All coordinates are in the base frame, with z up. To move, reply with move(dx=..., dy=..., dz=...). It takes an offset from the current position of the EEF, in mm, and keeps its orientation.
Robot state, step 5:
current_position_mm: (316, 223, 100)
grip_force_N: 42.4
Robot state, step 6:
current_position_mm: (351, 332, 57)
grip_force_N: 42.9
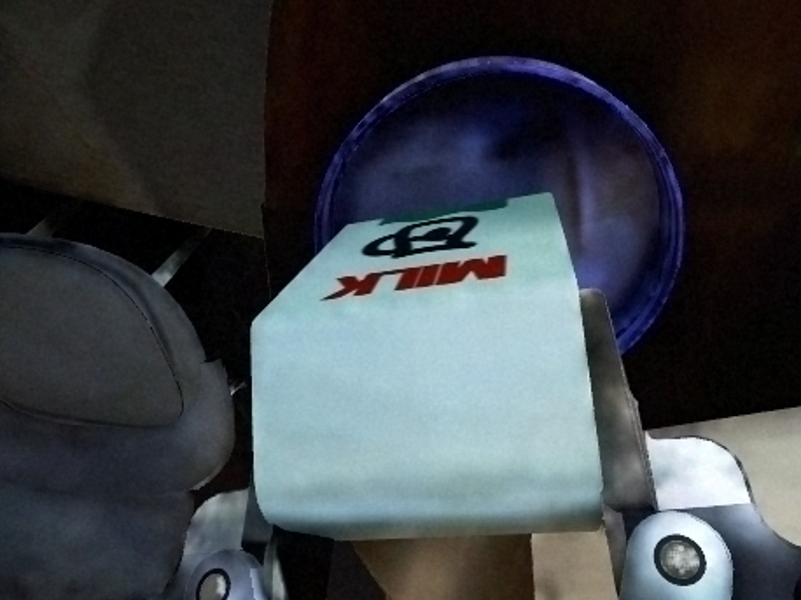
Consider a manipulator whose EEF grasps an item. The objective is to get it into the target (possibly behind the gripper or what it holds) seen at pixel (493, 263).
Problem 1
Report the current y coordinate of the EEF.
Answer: 332 mm
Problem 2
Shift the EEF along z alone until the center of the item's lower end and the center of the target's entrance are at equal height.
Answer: move(dx=0, dy=0, dz=-7)
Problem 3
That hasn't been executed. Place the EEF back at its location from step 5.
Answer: move(dx=-35, dy=-109, dz=43)
